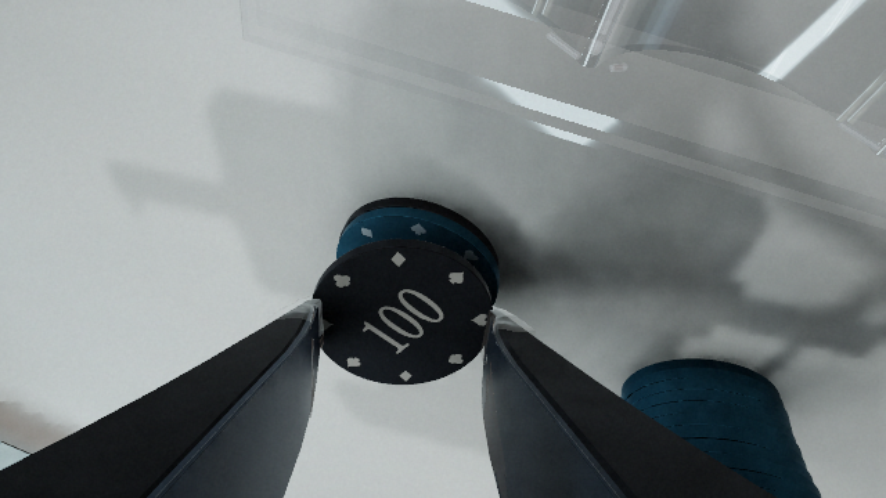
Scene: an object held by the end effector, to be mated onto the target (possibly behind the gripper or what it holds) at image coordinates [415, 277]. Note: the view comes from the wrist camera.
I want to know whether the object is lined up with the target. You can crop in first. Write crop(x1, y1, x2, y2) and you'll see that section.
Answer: crop(300, 120, 580, 400)
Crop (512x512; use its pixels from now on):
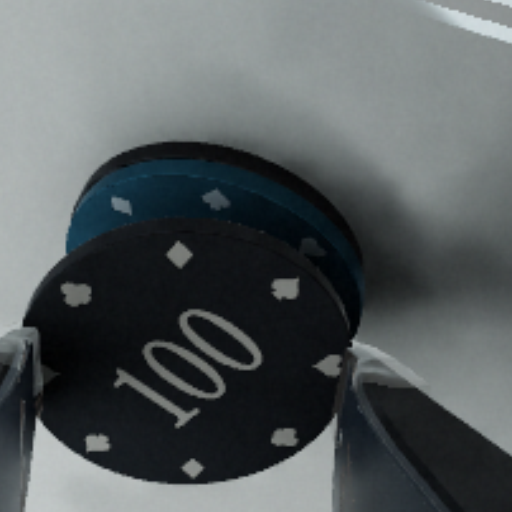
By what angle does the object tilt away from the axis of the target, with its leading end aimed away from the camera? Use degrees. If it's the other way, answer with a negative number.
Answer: 17
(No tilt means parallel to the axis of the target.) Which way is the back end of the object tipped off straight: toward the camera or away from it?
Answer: The back end is tipped toward the camera.
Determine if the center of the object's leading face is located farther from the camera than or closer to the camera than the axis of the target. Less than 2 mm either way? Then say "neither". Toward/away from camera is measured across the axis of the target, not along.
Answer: neither
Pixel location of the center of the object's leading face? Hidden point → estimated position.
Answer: (187, 353)
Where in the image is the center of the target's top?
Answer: (210, 288)
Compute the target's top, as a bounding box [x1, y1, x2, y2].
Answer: [64, 174, 362, 380]
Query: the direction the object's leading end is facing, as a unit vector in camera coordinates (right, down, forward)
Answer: [-0.04, -0.56, 0.83]
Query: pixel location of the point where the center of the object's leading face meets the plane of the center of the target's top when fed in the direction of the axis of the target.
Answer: (213, 280)
